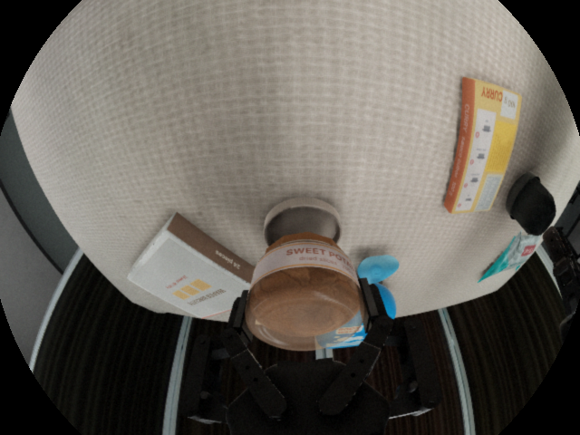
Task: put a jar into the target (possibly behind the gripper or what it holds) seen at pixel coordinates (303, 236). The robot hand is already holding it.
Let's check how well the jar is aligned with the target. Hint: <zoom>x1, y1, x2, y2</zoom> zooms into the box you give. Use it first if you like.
<zoom>130, 175, 390, 435</zoom>
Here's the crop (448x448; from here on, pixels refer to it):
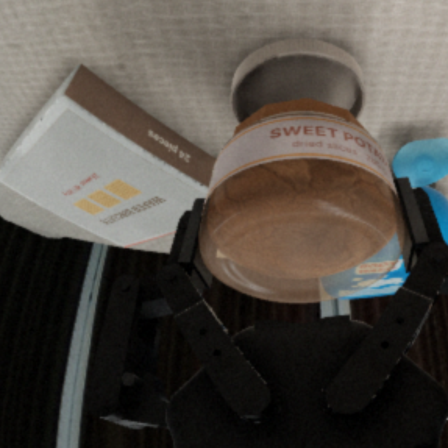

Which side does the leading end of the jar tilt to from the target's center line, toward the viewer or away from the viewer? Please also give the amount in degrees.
13° away

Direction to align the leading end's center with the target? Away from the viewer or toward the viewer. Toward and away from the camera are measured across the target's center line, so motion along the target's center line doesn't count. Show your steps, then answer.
Leading end at [300, 160], target at [298, 105]
Gap along the axis ≈ 42.0 mm
Pushed straight in, it lands at [298, 102]
Its miss has a component of 3.8 px toward the viewer
Scale that way ≈ 1.16 px/mm
Offset = 3.8 / 1.16 = 3.3 mm
Answer: Away

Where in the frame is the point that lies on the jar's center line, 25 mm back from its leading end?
[301, 196]

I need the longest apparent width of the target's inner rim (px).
128

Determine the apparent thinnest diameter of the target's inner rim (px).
89

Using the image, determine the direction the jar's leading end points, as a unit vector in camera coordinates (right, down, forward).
[0.04, -0.47, 0.88]

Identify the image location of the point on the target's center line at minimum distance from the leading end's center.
[301, 163]

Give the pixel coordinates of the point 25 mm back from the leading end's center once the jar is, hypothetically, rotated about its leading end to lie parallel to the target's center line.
[301, 203]

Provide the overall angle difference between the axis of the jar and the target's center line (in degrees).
13
